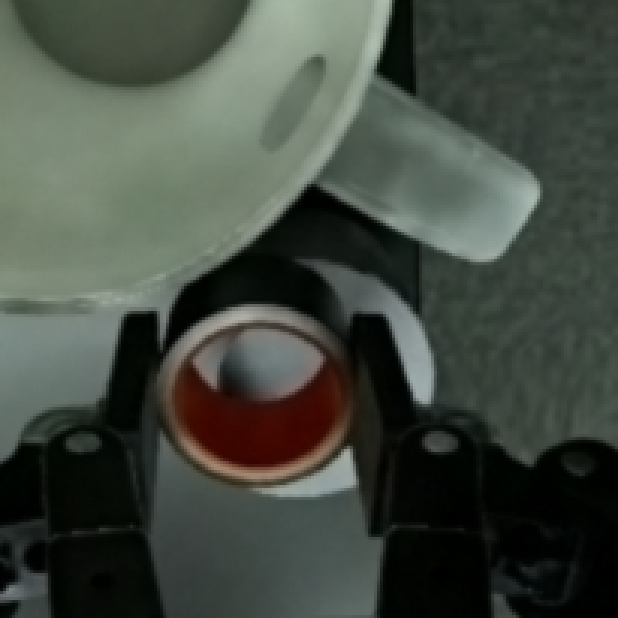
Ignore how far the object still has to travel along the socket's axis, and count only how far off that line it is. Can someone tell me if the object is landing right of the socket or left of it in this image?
It's landing left of it.
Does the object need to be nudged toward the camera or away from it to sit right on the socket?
Away from it
